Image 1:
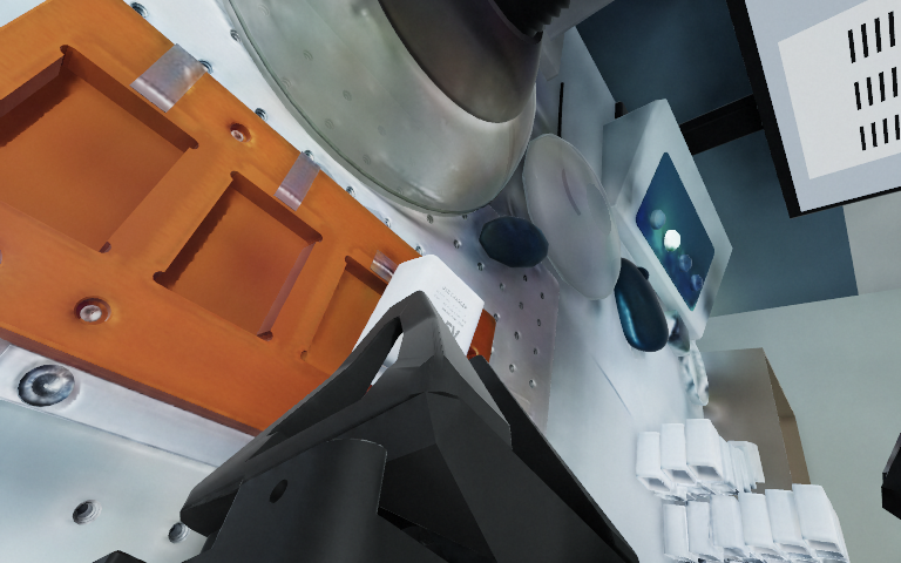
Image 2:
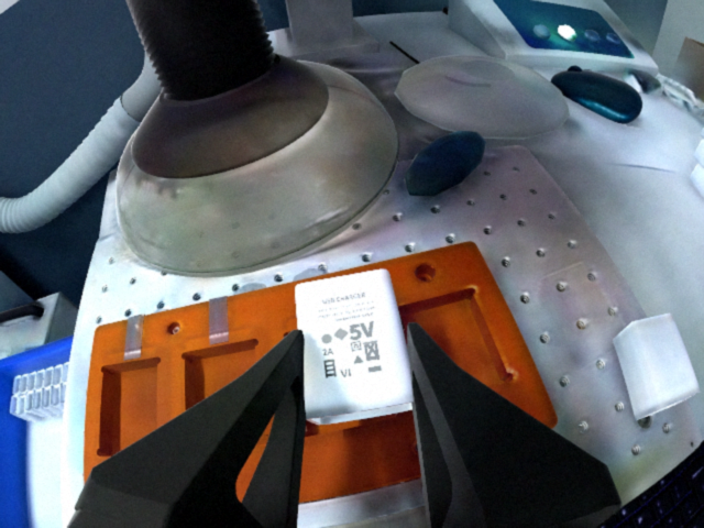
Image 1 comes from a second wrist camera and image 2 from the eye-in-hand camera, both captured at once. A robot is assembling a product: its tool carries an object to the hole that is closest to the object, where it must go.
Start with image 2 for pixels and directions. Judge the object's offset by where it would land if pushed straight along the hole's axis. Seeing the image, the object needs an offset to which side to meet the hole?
The left
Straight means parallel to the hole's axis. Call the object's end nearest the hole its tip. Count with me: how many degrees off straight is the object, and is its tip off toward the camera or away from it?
6 degrees, away from the camera.
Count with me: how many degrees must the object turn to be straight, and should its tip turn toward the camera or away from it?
6 degrees, toward the camera.
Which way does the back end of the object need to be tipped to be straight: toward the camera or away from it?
The back end needs to be tipped away from the camera.
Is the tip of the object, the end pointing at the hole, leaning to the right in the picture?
Yes
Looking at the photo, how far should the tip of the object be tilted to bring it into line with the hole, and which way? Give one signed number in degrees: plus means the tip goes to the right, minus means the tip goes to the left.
-2°
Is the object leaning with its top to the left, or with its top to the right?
Top to the left
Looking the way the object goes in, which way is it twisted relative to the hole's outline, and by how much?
Clockwise, 4°
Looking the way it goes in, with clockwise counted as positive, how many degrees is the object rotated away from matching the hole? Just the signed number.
+4
